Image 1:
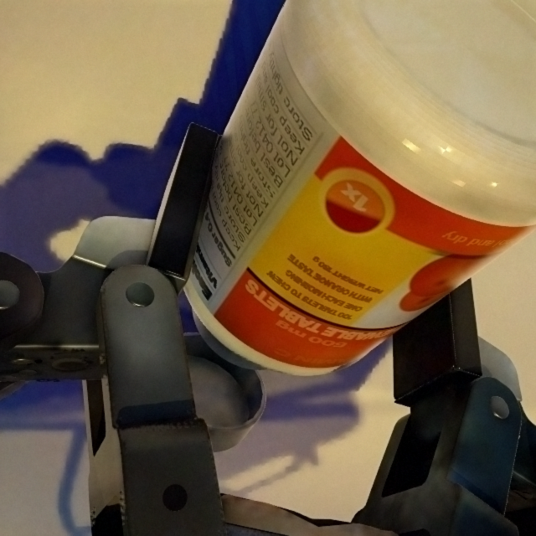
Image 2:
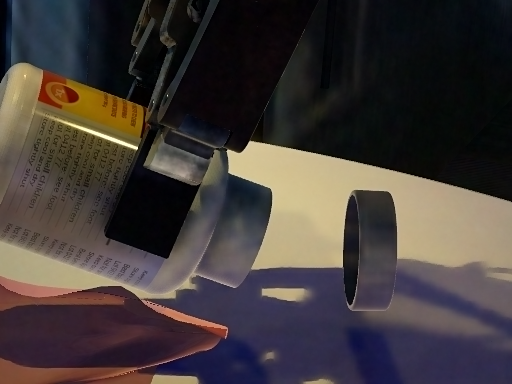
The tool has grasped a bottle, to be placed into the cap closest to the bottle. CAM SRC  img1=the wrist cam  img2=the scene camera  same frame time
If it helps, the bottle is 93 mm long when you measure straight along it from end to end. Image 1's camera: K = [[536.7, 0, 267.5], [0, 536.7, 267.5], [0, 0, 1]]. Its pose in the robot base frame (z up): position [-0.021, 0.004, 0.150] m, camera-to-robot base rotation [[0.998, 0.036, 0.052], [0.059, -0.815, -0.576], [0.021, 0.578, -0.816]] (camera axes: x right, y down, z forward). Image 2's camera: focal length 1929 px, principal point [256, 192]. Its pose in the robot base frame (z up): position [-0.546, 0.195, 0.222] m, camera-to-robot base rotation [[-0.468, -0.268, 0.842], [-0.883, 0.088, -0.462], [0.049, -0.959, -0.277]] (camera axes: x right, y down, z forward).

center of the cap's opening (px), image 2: [351, 250]
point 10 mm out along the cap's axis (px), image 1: [224, 357]
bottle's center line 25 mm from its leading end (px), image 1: [288, 266]
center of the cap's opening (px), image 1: [211, 377]
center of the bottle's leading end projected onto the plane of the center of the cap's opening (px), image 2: [352, 240]
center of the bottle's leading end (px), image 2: [251, 237]
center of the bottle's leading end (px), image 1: [251, 312]
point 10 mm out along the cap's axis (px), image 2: [321, 249]
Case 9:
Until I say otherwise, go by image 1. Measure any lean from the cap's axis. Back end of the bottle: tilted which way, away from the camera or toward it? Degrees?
Toward the camera, 19°
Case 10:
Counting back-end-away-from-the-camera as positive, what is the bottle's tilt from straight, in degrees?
-19 degrees
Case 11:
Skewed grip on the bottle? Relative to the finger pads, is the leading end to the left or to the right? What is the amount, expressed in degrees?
1° left
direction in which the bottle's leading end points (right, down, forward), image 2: [0.92, 0.33, 0.22]
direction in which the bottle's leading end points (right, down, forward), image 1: [-0.39, 0.51, 0.76]
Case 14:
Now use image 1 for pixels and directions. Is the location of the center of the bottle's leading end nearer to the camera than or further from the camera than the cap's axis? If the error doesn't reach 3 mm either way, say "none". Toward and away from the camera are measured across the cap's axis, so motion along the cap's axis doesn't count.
nearer
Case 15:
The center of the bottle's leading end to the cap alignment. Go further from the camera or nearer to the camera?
further
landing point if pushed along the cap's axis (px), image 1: [204, 385]
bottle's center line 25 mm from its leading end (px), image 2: [180, 212]
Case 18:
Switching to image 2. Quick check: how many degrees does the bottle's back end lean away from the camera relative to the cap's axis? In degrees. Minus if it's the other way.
-8
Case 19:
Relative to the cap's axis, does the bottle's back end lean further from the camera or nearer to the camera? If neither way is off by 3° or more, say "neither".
nearer
